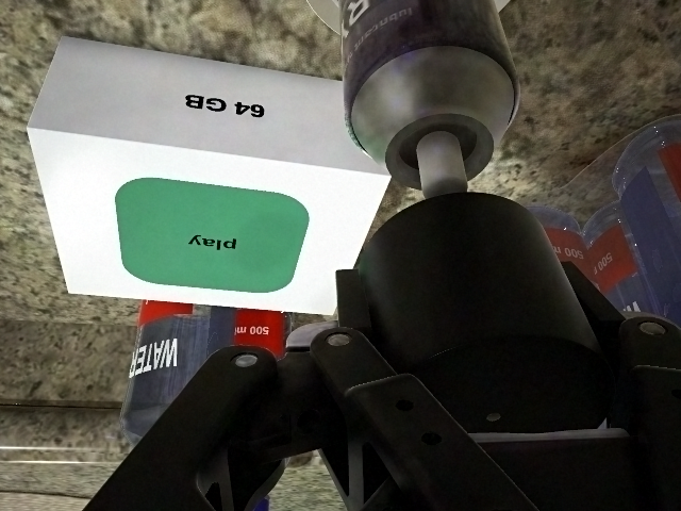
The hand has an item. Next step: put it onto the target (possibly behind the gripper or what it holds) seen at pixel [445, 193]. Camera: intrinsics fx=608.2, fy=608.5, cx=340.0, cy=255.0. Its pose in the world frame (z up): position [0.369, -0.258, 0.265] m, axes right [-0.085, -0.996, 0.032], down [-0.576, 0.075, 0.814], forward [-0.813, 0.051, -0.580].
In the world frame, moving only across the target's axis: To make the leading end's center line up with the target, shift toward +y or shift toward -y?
+y
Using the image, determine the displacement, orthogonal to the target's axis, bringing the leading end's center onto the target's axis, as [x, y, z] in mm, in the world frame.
[14.9, 0.8, 0.0]
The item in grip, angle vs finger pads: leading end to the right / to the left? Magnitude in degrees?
Left, 1°
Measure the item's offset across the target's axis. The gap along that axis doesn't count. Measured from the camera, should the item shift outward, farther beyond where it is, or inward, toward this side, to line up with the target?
Inward
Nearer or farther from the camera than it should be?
farther
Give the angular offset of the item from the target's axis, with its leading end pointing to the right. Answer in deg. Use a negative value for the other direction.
-4
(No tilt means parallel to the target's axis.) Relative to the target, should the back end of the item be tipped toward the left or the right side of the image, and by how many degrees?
Toward the left side, 4 degrees
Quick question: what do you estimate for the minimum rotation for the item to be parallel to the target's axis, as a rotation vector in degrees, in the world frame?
[-2, -13, 0]
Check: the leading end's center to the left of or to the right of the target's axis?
Left
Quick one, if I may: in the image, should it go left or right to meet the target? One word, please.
right
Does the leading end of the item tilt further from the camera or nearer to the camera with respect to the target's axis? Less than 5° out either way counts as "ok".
Further
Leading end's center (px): [452, 269]
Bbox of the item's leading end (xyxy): [358, 191, 548, 333]
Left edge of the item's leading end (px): [360, 289]
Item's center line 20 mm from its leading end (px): [468, 324]
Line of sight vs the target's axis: 50°
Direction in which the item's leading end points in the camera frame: [-0.05, -0.66, 0.75]
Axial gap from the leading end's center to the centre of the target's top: 14.4 mm
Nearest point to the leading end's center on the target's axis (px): [453, 236]
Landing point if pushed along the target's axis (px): [445, 227]
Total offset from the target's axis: 14.9 mm
